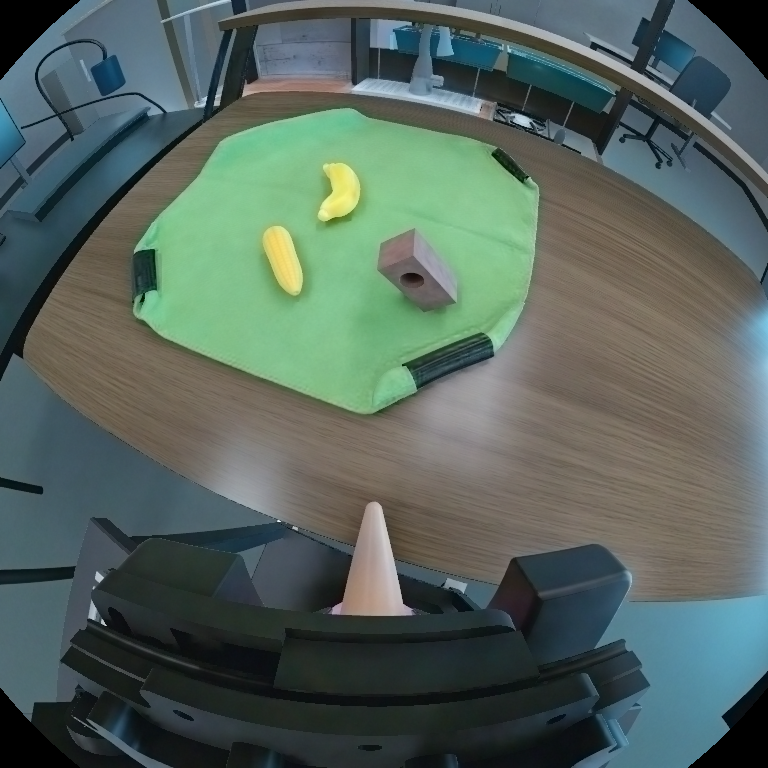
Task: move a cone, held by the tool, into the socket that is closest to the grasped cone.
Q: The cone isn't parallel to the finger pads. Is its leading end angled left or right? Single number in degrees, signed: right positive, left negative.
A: 0
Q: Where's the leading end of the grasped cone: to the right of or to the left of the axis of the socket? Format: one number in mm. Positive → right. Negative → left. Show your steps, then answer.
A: Leading end at [373, 501], socket at [411, 280]
Gap along the axis ≈ 104.4 mm
Pushed straight in, it lands at [395, 278]
Its miss has a component of 16.4 px left
Scale that way ≈ 2.03 px/mm
Offset = 16.4 / 2.03 = 8.1 mm
Answer: -8.1
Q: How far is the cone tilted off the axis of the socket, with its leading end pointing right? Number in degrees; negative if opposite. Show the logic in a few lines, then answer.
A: Leading end at [373, 501]
30 mm back along its center line: [372, 570]
If it were straight, that would be at [366, 577]
The difference has a component of 5.1 px right
At about 2.56 px/mm, that's 5.1 / 2.56 = 2.0 mm
Its tail end leans asin(2.0 / 30) = 4° that way, so its leading end points left
Answer: -4
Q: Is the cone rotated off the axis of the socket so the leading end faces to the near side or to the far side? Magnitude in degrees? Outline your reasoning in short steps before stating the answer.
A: If it were straight, the cone would be seen about 89° from end-on
It's seen about 105° from end-on
Its tail end leans 105 - 89 = 16° to the far side, so its leading end points to the near side
Answer: near side, 16°
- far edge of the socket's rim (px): [411, 288]
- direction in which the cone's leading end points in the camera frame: [0.02, -1.00, 0.09]
